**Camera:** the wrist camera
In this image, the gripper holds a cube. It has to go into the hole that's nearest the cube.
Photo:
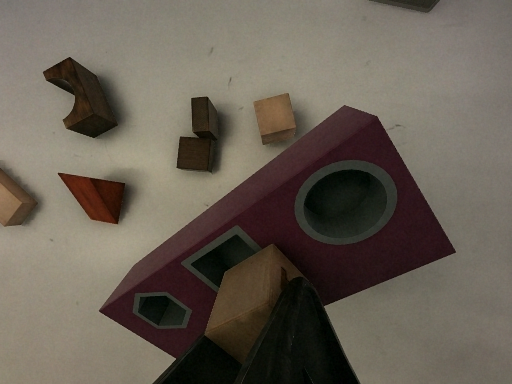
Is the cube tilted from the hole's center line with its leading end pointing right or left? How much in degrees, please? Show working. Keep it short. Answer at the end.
Leading end at [267, 277]
20 mm back along its center line: [264, 317]
If it were straight, that would be at [266, 319]
The difference has a component of 2.1 px left
At about 2.54 px/mm, that's 2.1 / 2.54 = 0.8 mm
Its tail end leans asin(0.8 / 20) = 2° that way, so its leading end points right
Answer: right, 2 deg
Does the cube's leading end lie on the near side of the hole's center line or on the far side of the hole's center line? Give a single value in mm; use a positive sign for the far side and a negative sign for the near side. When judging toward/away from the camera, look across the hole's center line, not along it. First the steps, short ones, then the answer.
Leading end at [267, 277], hole at [234, 269]
Gap along the axis ≈ 1.6 mm
Pushed straight in, it lands at [268, 275]
Its miss has a component of 0.7 px to the far side
Scale that way ≈ 1.46 px/mm
Offset = 0.7 / 1.46 = 0.5 mm
Answer: 0.5
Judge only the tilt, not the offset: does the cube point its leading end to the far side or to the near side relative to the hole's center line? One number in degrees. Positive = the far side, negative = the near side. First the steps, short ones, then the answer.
If it were straight, the cube would be seen about 49° from end-on
It's seen about 47° from end-on
Its tail end leans 49 - 47 = 2° to the near side, so its leading end points to the far side
Answer: 2
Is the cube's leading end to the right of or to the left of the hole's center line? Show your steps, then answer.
Leading end at [267, 277], hole at [234, 269]
Gap along the axis ≈ 1.6 mm
Pushed straight in, it lands at [268, 275]
Its miss has a component of 33.9 px right
Scale that way ≈ 2.06 px/mm
Offset = 33.9 / 2.06 = 16.5 mm
Answer: right
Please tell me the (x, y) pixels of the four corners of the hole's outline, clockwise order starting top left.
[189, 264], [236, 233], [279, 275], [232, 299]
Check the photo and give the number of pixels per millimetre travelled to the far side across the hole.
1.5
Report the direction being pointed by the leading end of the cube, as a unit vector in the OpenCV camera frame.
[0.12, -0.42, 0.90]
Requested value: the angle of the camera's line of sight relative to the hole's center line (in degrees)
48 deg
